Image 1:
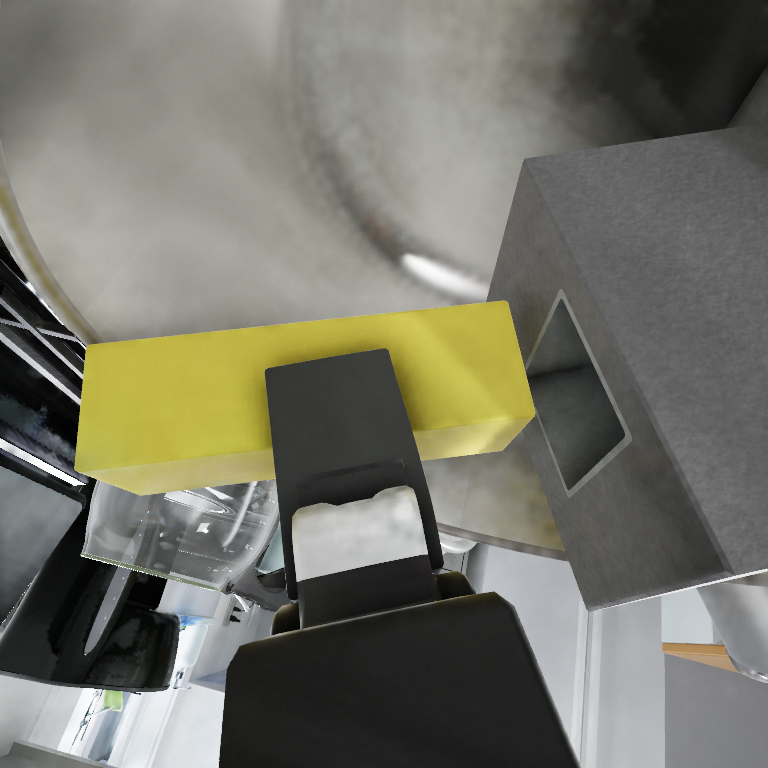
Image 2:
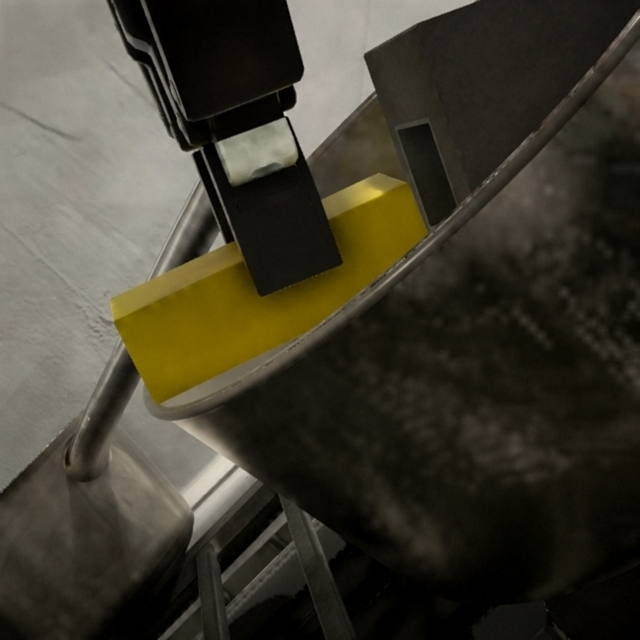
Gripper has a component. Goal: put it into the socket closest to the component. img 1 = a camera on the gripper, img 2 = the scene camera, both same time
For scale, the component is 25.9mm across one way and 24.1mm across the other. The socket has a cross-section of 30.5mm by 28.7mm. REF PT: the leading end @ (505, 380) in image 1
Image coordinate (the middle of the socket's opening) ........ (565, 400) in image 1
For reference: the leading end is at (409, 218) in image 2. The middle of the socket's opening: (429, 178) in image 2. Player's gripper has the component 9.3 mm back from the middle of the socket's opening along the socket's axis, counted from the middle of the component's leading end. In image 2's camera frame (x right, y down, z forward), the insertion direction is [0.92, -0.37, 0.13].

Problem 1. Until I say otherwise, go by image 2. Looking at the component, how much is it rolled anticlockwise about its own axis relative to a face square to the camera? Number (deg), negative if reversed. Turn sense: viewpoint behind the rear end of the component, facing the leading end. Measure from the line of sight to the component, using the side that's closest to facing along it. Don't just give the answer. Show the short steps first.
Across its leading end, its midline runs from (393, 176) to (425, 259)
Square to the camera, that would run from (390, 177) to (429, 259)
So it's rolled about 15° clockwise
Final answer: -15
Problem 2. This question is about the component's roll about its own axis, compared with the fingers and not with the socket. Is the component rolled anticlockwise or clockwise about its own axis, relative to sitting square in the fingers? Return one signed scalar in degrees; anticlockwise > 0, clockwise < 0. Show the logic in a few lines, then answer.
Across its leading end, its midline runs from (393, 176) to (425, 259)
Square in the fingers, that would run from (391, 176) to (427, 259)
So it's rolled about 7° clockwise
Final answer: -7
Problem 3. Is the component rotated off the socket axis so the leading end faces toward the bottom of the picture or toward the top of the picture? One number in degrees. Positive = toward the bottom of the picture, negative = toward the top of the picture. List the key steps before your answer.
Leading end at (409, 218)
50 mm back along its center line: (238, 299)
If it were straight, that would be at (233, 287)
The difference has a component of 13.5 px toward the bottom of the picture
At about 3.88 px/mm, that's 13.5 / 3.88 = 3.5 mm
Its rear end leans asin(3.5 / 50) = 4° that way, so its leading end points toward the top of the picture
Final answer: -4
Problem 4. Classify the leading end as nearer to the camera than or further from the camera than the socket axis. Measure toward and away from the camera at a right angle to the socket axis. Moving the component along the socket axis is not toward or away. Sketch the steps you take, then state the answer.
Image 2: leading end at (409, 218), socket at (429, 178)
Image 1: leading end at (505, 380), socket at (565, 400)
Let g be the gap along the axis, d the offset away from image 2's camera, and s the offset downward in image 2
s ≈ 8.1 mm
In image 2 it looks 8.5 mm out along the axis: 0.96 g + 0.28 d = 8.5
In image 1 it looks 10.6 mm out along the axis: 0.91 g - 0.35 d + 0.19 s = 10.6
Solving: g = 9.3 mm, d = -1.6 mm
Final answer: nearer
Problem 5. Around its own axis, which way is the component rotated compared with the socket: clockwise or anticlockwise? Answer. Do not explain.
clockwise
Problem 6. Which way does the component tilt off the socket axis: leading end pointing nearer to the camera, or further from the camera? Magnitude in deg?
nearer, 1°
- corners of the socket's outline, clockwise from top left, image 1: (561, 296), (626, 435), (568, 491), (523, 376)
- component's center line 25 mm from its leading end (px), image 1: (387, 394)
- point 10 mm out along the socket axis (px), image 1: (517, 409)
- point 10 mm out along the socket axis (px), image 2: (395, 191)
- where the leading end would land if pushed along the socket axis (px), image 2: (441, 206)
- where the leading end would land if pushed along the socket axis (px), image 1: (548, 372)
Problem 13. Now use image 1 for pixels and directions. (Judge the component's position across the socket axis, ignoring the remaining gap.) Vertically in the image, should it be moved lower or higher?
Lower
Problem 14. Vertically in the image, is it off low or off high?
High
